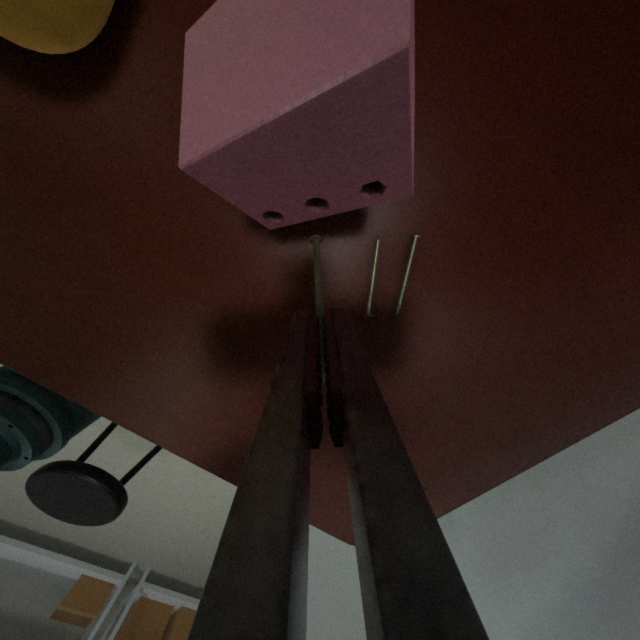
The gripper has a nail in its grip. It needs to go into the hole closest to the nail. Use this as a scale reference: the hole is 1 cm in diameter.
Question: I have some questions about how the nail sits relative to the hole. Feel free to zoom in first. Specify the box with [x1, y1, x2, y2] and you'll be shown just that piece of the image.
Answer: [260, 150, 420, 310]
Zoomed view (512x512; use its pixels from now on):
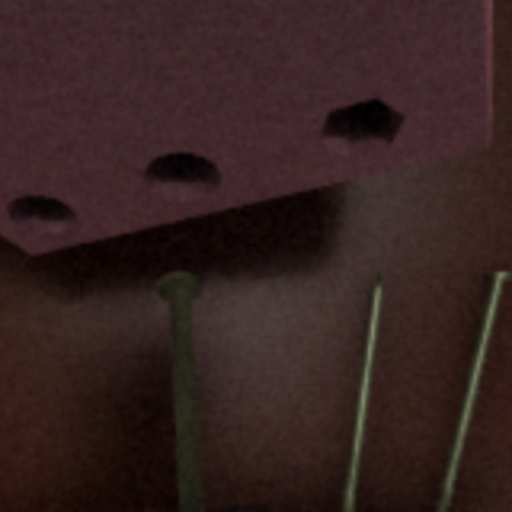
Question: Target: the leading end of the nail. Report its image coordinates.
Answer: (179, 284)
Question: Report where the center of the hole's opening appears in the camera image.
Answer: (182, 178)
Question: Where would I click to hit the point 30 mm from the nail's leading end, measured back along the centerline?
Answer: (191, 497)
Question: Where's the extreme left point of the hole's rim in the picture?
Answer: (143, 176)
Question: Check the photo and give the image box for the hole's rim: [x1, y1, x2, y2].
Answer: [143, 153, 221, 200]
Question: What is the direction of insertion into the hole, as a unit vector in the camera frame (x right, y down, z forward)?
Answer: [0.03, -1.00, 0.03]
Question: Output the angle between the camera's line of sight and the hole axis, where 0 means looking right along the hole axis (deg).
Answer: 58 degrees
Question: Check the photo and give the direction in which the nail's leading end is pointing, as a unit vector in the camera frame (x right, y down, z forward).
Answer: [-0.05, -0.98, 0.20]
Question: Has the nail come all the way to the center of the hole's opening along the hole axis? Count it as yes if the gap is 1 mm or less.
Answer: No
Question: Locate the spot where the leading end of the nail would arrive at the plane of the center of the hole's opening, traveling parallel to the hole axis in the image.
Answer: (182, 195)
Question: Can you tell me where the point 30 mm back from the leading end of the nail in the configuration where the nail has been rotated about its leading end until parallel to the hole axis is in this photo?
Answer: (173, 505)
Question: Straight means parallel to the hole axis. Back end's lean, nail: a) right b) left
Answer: a
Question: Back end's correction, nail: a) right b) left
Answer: b
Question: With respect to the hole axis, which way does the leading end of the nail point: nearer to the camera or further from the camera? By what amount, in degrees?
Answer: Further, 10 degrees
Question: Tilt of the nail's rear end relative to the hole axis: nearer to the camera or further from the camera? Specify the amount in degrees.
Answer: Nearer, 10 degrees
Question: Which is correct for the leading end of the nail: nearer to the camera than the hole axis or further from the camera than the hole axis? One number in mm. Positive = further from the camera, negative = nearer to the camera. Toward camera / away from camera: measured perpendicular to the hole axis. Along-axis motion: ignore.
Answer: 4.0
